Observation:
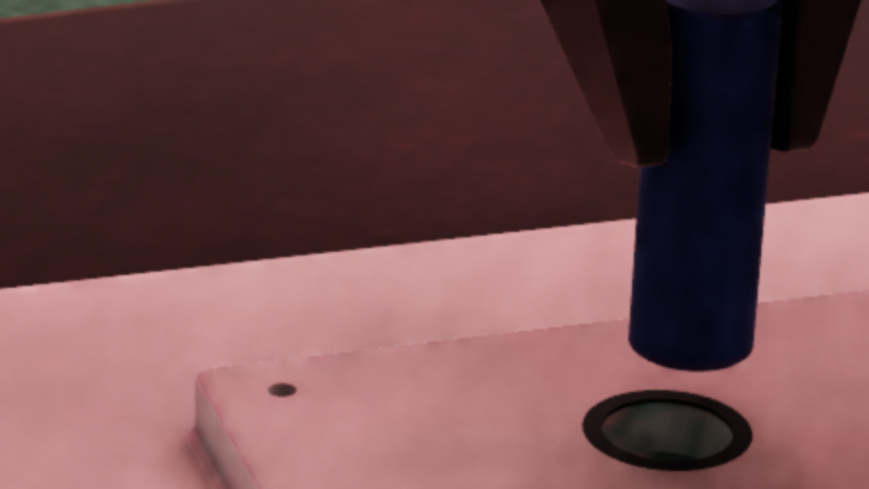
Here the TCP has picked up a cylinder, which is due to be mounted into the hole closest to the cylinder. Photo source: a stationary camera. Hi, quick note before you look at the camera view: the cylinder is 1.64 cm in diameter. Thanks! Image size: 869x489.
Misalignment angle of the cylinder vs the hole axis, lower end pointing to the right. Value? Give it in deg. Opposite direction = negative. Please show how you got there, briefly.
Lower end at [690, 345]
30 mm back along its center line: [706, 133]
If it were straight, that would be at [706, 134]
The difference has a component of 0.3 px to the left
At about 7.9 px/mm, that's 0.3 / 7.9 = 0.0 mm
Its rear end leans asin(0.0 / 30) = 0° that way
Answer: 0

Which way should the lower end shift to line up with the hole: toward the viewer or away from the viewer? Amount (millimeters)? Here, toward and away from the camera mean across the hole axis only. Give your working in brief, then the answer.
Lower end at [690, 345], hole at [667, 429]
Gap along the axis ≈ 8.5 mm
Pushed straight in, it lands at [686, 402]
Its miss has a component of 28.5 px away from the viewer
Scale that way ≈ 3.56 px/mm
Offset = 28.5 / 3.56 = 8.0 mm
Answer: 8.0 mm toward
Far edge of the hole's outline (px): [669, 398]
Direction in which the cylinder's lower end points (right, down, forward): [-0.02, 0.89, 0.45]
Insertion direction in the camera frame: [-0.02, 0.89, 0.46]
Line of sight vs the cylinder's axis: 64°
